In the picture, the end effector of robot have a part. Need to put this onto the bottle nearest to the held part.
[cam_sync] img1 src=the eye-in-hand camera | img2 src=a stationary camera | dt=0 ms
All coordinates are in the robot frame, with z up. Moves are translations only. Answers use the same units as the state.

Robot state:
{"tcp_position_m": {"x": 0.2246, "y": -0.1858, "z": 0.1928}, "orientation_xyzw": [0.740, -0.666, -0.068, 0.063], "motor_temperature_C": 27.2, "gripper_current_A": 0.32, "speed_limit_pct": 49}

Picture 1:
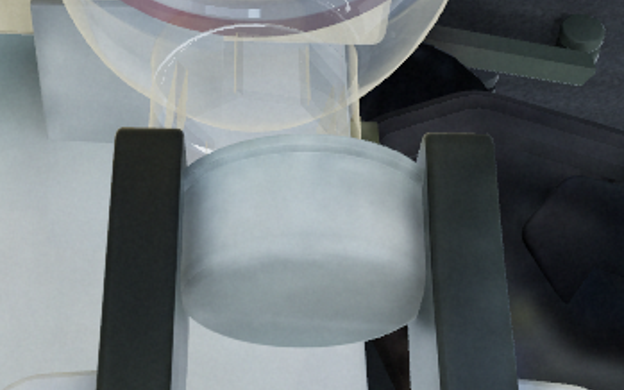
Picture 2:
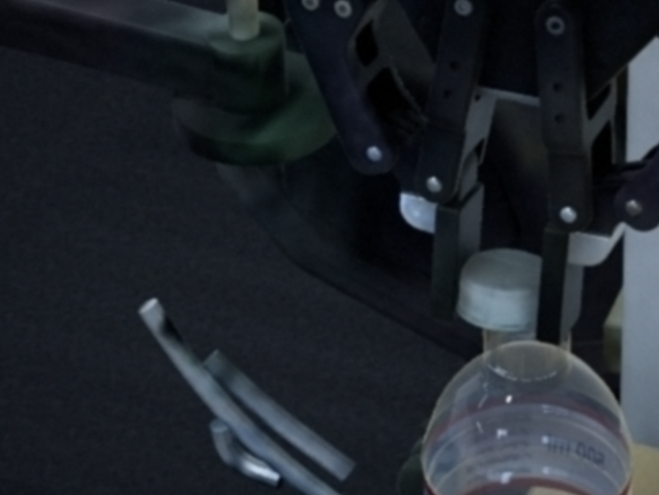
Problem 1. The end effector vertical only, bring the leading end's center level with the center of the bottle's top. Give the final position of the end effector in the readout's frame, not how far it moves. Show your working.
Now at {"x": 0.2246, "y": -0.1858, "z": 0.1928}
Move by {"x": 0.0000, "y": 0.0000, "z": -0.0100}
x: 0.2246 + 0.0000 = 0.2246
y: -0.1858 + 0.0000 = -0.1858
z: 0.1928 - 0.0100 = 0.1828
So: {"x": 0.2246, "y": -0.1858, "z": 0.1828}

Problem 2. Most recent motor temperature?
27.2 C
